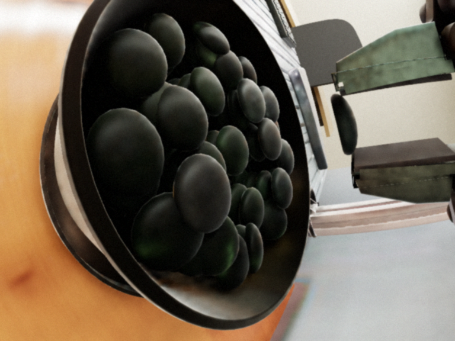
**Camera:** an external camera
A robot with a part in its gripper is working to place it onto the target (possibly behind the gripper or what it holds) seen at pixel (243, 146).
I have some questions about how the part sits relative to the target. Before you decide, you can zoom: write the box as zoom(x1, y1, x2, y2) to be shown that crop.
zoom(180, 10, 390, 220)
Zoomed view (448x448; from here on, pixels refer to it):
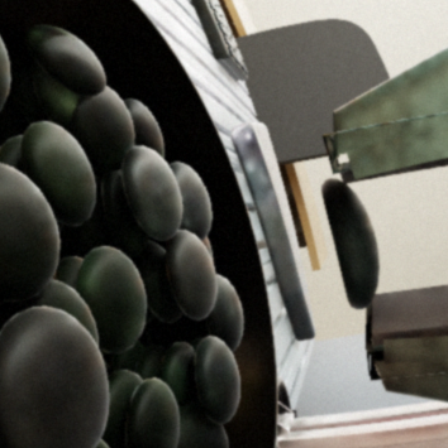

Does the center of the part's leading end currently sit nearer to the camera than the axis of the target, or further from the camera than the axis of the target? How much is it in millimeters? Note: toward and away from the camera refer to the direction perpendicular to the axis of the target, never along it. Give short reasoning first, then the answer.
Leading end at [336, 245], target at [134, 289]
Gap along the axis ≈ 37.9 mm
Pushed straight on, it lands at [130, 292]
Its miss has a component of 4.0 px nearer to the camera
Scale that way ≈ 2.45 px/mm
Offset = 4.0 / 2.45 = 1.6 mm
Answer: nearer, 1.6 mm

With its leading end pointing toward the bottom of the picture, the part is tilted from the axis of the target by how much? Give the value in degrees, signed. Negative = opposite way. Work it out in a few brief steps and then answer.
Leading end at [336, 245]
10 mm back along its center line: [395, 232]
If it were straight, that would be at [395, 233]
The difference has a component of 0.8 px toward the top of the picture
At about 6.48 px/mm, that's 0.8 / 6.48 = 0.1 mm
Its rear end leans asin(0.1 / 10) = 1° that way, so its leading end points toward the bottom of the picture
Answer: 1

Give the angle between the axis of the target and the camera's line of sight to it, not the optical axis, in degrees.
63 degrees

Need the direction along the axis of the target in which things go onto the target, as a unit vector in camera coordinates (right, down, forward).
[-0.83, 0.16, 0.54]

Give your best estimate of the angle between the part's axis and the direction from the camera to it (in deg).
89 degrees

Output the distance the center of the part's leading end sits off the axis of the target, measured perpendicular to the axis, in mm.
1.7 mm
